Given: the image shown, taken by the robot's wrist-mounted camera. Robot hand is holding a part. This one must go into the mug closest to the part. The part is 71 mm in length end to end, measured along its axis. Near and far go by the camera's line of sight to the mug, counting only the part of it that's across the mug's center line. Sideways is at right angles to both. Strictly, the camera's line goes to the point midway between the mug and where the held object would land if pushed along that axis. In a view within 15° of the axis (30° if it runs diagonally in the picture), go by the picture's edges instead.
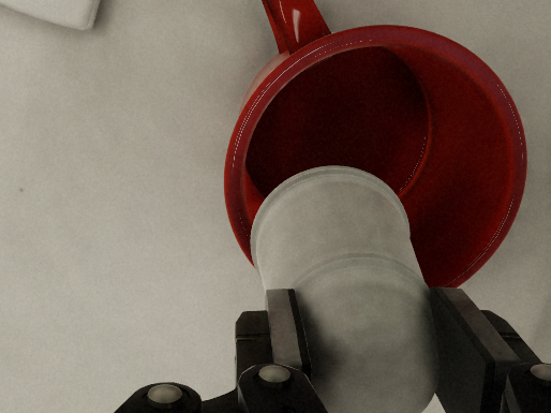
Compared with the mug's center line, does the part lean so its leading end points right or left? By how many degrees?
3° right
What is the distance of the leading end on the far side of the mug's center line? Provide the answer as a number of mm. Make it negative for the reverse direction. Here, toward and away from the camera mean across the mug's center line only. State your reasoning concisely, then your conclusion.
Leading end at [328, 239], mug at [376, 182]
Gap along the axis ≈ 14.2 mm
Pushed straight in, it lands at [322, 224]
Its miss has a component of 8.0 px farther from the camera
Scale that way ≈ 3.09 px/mm
Offset = 8.0 / 3.09 = 2.6 mm
Answer: 2.6
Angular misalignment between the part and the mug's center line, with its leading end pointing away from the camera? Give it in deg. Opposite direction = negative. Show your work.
If it were straight, the part would be seen about 21° from end-on
It's seen about 27° from end-on
Its back end leans 27 - 21 = 6° farther from the camera, so its leading end points closer to the camera
Answer: -6
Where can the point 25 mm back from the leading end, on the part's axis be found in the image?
[342, 280]
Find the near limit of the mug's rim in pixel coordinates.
[306, 65]
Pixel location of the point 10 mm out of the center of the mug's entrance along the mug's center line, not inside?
[383, 191]
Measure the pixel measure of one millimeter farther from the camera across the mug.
3.1
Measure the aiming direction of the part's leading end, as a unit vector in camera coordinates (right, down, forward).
[0.01, -0.42, 0.91]
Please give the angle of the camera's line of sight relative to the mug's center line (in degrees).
19
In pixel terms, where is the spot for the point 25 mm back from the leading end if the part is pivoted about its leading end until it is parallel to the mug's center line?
[342, 270]
